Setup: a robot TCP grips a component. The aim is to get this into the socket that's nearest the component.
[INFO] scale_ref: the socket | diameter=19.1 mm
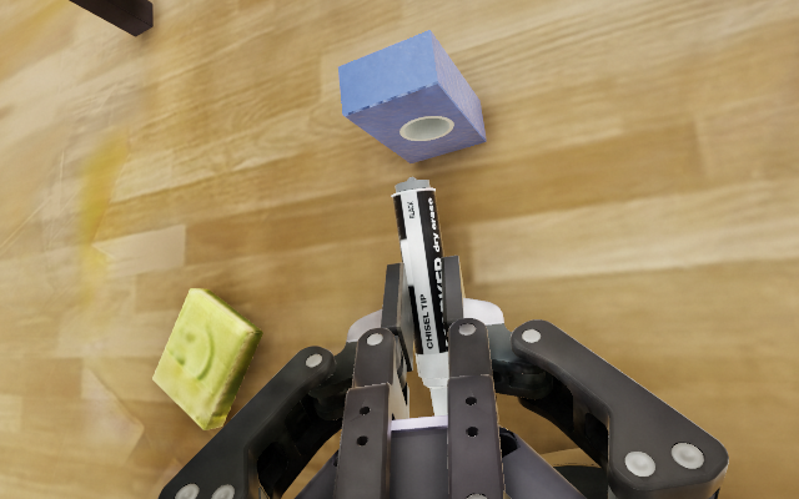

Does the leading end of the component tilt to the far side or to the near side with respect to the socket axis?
near side
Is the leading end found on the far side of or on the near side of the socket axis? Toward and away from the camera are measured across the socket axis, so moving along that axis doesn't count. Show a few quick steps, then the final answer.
Leading end at (411, 177), socket at (426, 129)
Gap along the axis ≈ 21.2 mm
Pushed straight in, it lands at (405, 128)
Its miss has a component of 4.3 px to the near side
Scale that way ≈ 1.08 px/mm
Offset = 4.3 / 1.08 = 4.0 mm
Answer: near side
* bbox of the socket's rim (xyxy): [403, 118, 449, 139]
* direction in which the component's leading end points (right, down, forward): [-0.14, -0.99, 0.03]
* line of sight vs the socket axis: 65°
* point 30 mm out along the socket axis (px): (436, 198)
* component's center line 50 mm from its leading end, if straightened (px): (426, 301)
